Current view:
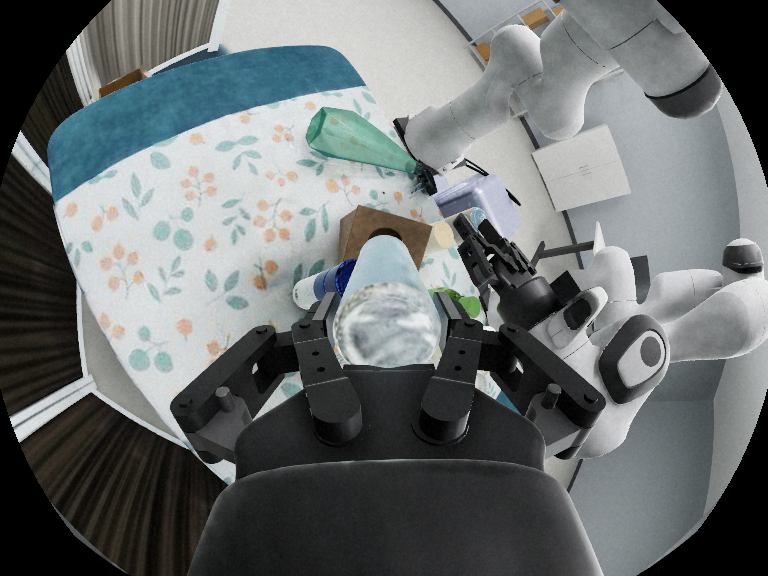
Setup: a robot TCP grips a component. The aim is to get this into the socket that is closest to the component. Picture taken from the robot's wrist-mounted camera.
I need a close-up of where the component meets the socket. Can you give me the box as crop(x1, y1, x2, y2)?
crop(290, 210, 450, 370)
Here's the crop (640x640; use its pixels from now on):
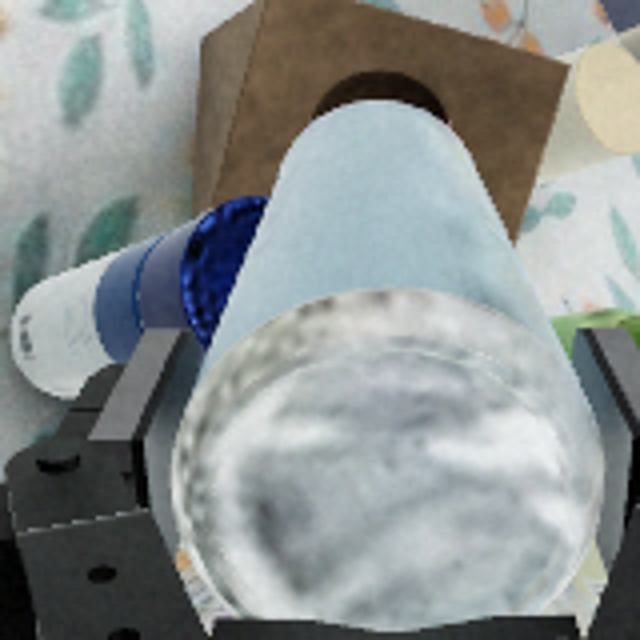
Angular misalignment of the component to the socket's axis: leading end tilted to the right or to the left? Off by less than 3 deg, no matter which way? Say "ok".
ok
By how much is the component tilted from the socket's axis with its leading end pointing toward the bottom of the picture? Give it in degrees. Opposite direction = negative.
-5
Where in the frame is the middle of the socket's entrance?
(379, 143)
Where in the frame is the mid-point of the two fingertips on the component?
(386, 400)
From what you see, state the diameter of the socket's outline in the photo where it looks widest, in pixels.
148 px
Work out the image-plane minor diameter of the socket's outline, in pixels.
145 px
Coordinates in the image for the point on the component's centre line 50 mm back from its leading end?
(380, 262)
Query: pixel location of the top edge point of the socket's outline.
(379, 70)
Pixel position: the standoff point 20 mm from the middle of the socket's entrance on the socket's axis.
(379, 150)
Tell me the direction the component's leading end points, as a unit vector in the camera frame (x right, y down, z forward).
[-0.01, -0.35, 0.94]
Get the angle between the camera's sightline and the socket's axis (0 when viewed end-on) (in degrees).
7 deg
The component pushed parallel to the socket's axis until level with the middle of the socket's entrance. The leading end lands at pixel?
(377, 142)
